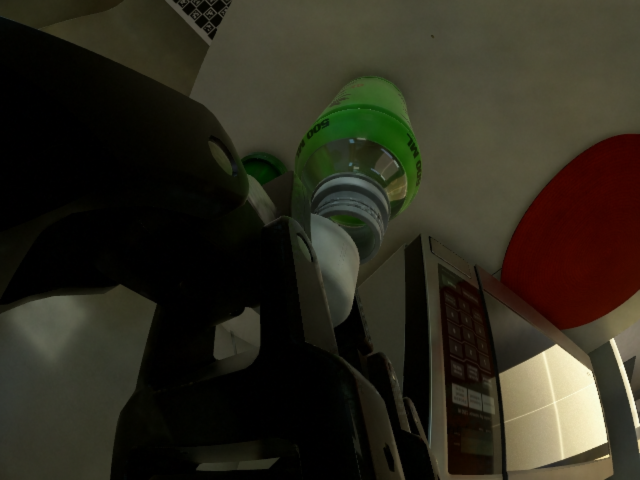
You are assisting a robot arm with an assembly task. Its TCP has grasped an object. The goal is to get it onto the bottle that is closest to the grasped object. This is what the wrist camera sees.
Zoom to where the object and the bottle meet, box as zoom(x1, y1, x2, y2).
zoom(180, 80, 410, 310)
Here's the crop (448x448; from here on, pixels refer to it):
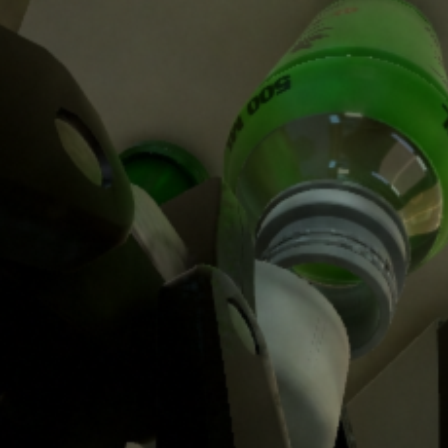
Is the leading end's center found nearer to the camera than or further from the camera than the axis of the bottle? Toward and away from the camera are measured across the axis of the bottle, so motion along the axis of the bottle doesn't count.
nearer
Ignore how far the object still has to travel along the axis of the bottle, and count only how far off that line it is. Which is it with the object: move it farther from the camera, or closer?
Move it farther from the camera, 6.4 mm.
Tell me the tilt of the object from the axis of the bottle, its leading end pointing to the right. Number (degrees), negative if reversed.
0
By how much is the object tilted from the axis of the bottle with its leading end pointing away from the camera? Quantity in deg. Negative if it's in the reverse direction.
0
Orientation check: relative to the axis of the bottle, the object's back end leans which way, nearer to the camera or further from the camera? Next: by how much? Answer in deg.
0°
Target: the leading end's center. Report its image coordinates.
(248, 338)
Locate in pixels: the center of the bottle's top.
(320, 313)
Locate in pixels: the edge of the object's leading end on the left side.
(152, 310)
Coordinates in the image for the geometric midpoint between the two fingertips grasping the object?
(226, 304)
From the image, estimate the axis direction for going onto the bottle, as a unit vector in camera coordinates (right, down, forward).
[0.20, -0.62, 0.76]
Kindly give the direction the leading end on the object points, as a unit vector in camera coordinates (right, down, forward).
[0.21, -0.63, 0.75]
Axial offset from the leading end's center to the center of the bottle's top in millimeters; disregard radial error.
17.8 mm
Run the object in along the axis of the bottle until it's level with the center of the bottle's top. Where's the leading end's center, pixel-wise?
(272, 269)
